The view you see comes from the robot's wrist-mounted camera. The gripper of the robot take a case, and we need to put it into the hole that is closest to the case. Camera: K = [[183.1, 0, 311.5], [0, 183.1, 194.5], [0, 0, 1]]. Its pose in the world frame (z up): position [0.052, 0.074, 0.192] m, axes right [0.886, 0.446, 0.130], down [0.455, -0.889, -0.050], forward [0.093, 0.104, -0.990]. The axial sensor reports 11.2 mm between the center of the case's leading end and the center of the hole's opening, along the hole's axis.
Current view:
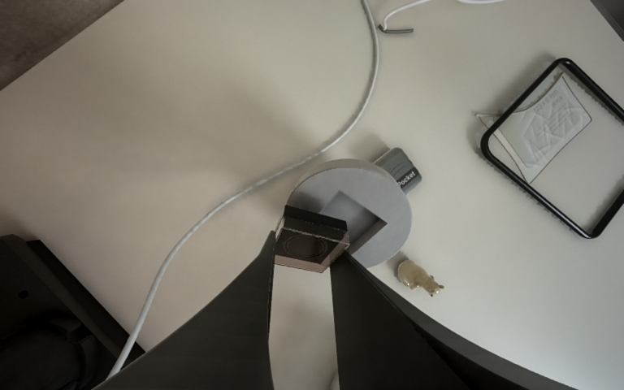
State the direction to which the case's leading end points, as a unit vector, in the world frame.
[-0.22, 0.69, -0.69]
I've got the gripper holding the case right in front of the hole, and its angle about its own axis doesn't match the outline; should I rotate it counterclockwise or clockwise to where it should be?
Rotate it 12° clockwise.
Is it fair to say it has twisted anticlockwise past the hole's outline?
Yes
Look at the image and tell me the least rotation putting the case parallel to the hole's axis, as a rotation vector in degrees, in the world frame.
[-11, -11, -7]
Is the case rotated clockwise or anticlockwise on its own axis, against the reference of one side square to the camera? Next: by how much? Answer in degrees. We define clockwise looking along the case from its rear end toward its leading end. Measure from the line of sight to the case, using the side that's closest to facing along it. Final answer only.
Clockwise, 18°
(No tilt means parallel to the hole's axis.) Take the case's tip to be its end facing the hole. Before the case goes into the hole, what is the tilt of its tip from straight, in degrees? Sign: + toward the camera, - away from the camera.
+15°
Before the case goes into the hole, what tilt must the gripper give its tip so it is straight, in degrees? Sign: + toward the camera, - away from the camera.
-15°
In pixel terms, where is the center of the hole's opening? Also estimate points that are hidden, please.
(344, 226)
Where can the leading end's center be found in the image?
(306, 230)
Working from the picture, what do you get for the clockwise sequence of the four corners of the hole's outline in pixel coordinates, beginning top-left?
(339, 189), (388, 223), (349, 257), (304, 229)
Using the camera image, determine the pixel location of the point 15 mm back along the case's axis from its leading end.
(305, 250)
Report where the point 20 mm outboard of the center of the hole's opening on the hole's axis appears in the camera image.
(345, 245)
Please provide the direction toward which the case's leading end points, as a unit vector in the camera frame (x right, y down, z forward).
[0.02, -0.68, 0.74]
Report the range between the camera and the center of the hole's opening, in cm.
13.9 cm
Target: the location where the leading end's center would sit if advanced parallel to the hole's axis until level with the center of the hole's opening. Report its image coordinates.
(308, 221)
